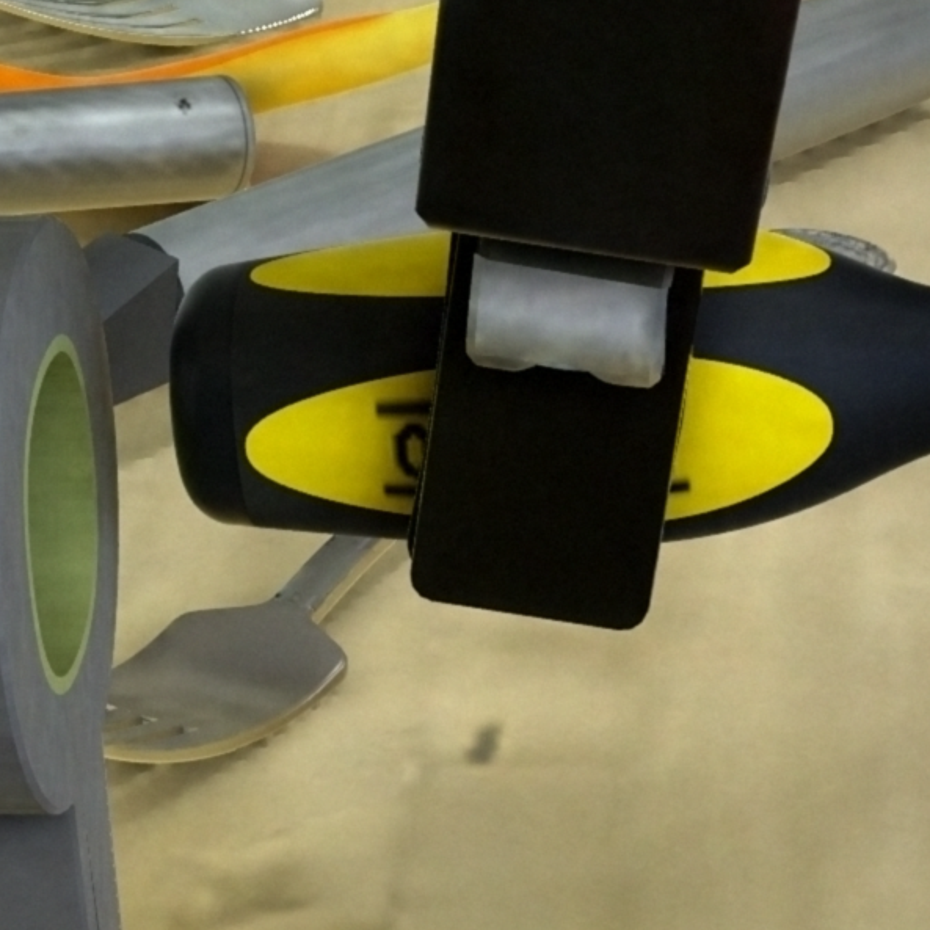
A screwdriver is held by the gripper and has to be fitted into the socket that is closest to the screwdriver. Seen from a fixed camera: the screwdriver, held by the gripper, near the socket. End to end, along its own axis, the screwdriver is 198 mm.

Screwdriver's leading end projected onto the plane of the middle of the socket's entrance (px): [79, 397]
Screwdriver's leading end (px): [175, 396]
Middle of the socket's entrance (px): [62, 513]
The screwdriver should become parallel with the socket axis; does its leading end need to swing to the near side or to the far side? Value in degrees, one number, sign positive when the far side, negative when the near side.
0
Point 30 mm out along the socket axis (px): [394, 509]
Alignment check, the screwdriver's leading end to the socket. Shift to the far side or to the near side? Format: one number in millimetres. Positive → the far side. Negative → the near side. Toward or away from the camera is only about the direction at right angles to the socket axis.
-9
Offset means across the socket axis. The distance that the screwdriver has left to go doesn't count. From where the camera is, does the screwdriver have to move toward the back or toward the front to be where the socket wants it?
front
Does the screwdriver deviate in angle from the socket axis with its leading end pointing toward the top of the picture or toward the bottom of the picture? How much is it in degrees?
Down, 1°
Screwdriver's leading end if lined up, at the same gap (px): [160, 512]
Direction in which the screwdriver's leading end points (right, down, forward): [-0.98, 0.04, 0.19]
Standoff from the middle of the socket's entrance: 9 mm
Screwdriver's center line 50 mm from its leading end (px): [728, 376]
